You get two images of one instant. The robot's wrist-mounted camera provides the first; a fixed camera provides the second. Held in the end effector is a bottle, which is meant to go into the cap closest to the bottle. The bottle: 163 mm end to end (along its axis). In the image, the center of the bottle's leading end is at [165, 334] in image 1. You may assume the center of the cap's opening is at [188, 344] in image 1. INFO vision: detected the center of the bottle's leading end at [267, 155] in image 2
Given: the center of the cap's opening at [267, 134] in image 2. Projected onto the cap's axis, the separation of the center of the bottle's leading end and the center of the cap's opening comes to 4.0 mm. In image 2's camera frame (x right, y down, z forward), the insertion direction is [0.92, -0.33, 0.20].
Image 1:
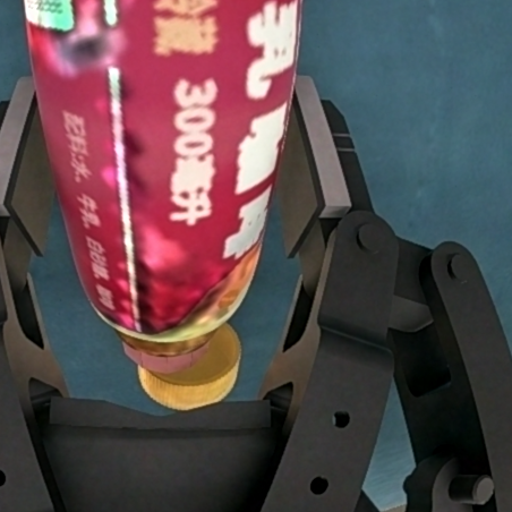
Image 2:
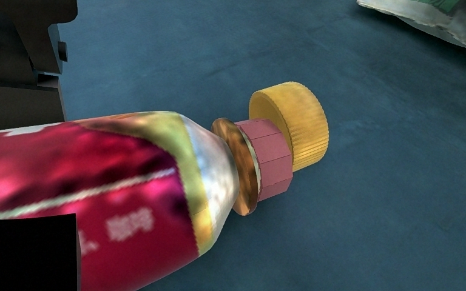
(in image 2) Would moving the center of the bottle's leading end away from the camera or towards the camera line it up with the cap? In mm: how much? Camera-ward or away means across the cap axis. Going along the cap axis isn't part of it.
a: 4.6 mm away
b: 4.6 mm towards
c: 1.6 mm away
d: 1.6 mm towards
c
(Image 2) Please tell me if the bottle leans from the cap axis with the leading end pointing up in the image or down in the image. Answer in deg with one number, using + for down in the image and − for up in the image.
4.6
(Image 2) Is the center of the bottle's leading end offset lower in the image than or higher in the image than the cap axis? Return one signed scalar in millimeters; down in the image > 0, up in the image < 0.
8.4
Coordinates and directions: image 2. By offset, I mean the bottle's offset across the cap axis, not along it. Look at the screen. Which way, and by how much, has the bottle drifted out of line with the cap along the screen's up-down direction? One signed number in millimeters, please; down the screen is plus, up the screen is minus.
+8.4 mm
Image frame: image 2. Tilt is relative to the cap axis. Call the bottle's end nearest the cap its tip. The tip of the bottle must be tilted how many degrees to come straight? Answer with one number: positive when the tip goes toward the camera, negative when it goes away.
+9.6°
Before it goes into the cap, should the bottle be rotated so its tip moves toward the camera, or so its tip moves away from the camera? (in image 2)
It should be rotated so its tip moves toward the camera.
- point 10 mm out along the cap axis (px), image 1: [189, 325]
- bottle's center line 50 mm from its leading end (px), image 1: [165, 232]
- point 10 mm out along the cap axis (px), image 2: [246, 142]
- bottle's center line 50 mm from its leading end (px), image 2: [139, 193]
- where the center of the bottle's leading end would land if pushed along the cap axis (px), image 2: [275, 152]
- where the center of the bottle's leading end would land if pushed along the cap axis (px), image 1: [166, 341]
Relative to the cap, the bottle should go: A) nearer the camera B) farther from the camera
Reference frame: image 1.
A
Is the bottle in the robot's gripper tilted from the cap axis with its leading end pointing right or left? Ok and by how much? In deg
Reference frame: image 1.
left, 0.8 degrees
